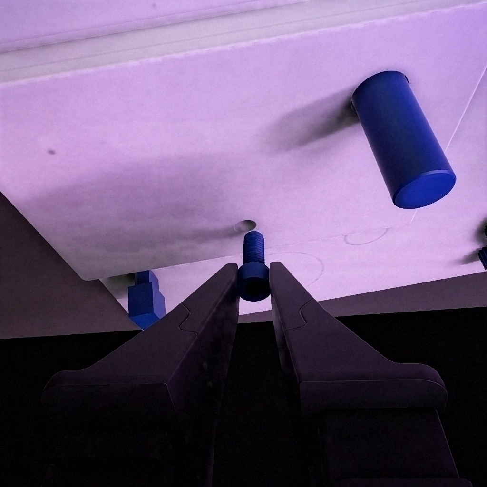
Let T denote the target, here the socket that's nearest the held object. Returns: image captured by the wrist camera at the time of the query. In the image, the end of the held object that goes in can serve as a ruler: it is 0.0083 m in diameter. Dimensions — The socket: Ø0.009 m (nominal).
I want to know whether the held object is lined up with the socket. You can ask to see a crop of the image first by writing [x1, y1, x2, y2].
[180, 200, 320, 340]
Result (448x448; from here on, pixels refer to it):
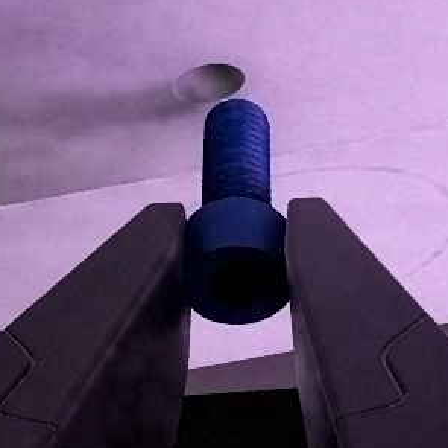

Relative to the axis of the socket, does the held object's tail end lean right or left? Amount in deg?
Left, 7 degrees

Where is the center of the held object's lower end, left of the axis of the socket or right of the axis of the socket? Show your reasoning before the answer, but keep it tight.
Leading end at (237, 123), socket at (208, 84)
Gap along the axis ≈ 6.4 mm
Pushed straight in, it lands at (228, 81)
Its miss has a component of 19.9 px right
Scale that way ≈ 7.87 px/mm
Offset = 19.9 / 7.87 = 2.5 mm
Answer: Right

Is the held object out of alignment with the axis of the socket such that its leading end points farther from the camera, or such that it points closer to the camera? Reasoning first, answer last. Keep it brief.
If it were straight, the held object would be seen about 60° from end-on
It's seen about 40° from end-on
Its tail end leans 60 - 40 = 20° closer to the camera, so its leading end points farther from the camera
Answer: Farther

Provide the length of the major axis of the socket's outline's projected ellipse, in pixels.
71 px

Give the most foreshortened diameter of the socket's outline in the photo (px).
37 px

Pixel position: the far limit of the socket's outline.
(212, 102)

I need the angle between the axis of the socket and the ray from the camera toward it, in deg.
58 degrees

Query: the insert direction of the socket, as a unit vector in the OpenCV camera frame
[-0.16, -0.85, 0.50]

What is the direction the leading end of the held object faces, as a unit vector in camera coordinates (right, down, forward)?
[0.01, -0.65, 0.76]
